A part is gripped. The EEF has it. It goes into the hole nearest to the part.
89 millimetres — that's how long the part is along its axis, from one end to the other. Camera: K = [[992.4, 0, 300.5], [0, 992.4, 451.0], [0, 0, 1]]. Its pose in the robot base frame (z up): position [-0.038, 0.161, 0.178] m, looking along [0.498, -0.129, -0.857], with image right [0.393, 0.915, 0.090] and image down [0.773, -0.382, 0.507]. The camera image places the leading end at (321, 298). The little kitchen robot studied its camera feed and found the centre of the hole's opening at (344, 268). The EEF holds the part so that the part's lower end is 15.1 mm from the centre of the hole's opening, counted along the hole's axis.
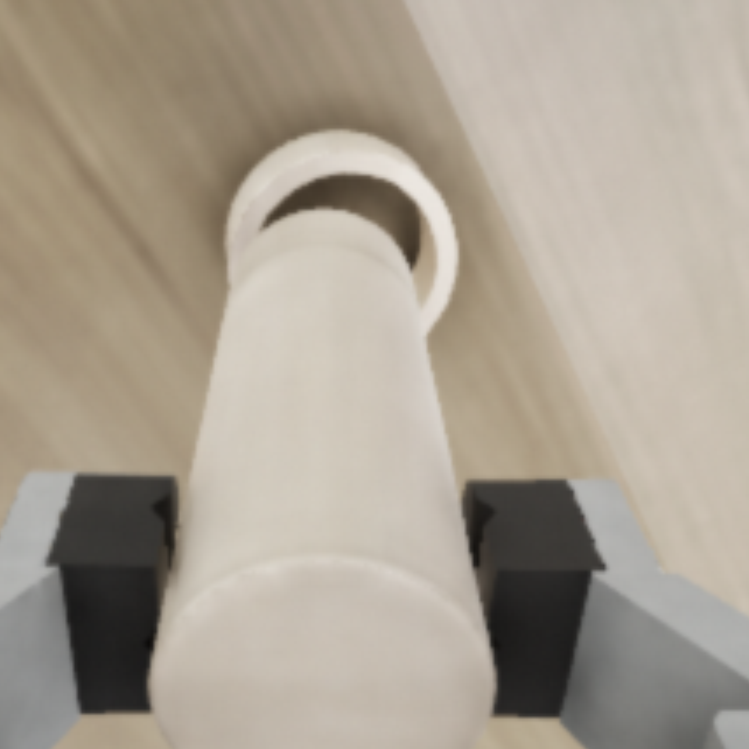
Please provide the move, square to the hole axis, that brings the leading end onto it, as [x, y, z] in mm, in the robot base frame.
[2.9, 5.0, 0.0]
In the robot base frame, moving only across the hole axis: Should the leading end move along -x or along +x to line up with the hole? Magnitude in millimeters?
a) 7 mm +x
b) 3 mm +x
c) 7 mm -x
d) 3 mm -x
b
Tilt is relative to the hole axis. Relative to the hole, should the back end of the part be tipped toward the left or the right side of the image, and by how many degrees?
Toward the right side, 6 degrees
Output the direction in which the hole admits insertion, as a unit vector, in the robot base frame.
[0.00, 0.00, -1.00]
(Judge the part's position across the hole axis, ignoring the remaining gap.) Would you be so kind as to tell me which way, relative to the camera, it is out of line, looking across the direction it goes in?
Toward the camera
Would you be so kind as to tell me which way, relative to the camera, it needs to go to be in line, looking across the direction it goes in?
Away from the camera
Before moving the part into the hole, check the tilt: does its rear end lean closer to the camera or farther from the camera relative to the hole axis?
Closer
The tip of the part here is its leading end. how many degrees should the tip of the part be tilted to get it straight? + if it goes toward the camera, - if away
+2°
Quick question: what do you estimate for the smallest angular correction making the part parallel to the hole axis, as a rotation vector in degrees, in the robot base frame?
[-5, 2, 0]
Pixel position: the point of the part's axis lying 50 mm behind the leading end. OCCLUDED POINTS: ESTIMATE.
(324, 458)
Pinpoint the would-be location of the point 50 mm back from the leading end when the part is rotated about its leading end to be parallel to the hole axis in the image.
(367, 457)
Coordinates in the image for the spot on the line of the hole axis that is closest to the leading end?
(356, 300)
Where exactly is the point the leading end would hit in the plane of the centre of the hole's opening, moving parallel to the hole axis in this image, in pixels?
(311, 265)
